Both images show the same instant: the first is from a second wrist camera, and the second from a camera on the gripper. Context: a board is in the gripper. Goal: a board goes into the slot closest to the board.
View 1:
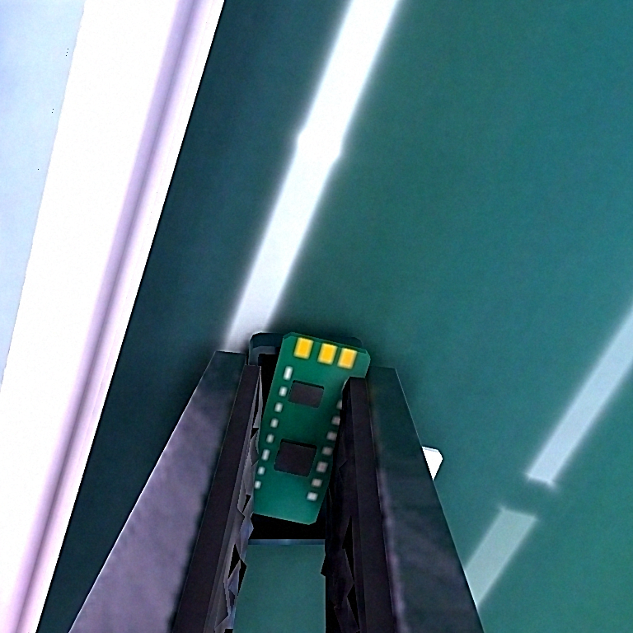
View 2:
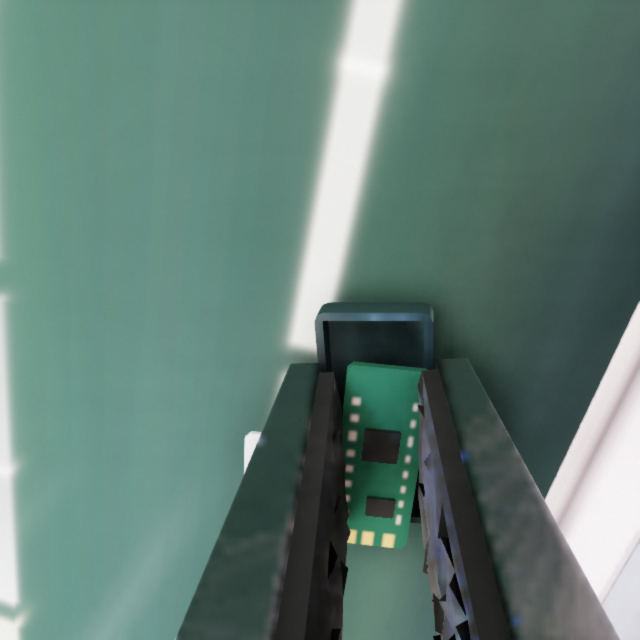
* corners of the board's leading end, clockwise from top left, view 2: [347, 360], [433, 368], [405, 543], [330, 535]
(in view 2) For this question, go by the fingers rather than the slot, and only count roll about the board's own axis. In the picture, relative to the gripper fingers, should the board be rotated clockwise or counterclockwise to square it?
It should be rotated counterclockwise.
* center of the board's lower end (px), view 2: [378, 457]
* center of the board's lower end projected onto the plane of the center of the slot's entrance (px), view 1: [300, 426]
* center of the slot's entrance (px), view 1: [298, 454]
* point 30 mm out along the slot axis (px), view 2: [338, 611]
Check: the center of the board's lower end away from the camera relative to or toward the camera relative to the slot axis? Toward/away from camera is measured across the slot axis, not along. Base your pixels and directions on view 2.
away
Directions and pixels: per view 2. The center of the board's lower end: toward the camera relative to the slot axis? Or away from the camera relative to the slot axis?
away
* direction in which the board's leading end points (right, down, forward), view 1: [0.02, -0.42, 0.91]
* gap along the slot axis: 1 mm
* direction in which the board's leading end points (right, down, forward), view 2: [0.08, -0.35, 0.93]
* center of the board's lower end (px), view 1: [301, 432]
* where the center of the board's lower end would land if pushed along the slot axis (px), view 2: [379, 452]
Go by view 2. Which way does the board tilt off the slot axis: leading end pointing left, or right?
left
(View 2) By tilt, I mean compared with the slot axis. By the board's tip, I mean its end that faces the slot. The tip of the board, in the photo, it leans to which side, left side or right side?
left
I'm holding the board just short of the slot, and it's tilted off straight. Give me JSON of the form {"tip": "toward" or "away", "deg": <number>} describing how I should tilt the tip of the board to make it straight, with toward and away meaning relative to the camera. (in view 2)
{"tip": "toward", "deg": 3}
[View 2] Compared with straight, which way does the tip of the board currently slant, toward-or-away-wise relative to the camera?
Away from the camera
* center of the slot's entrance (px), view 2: [377, 424]
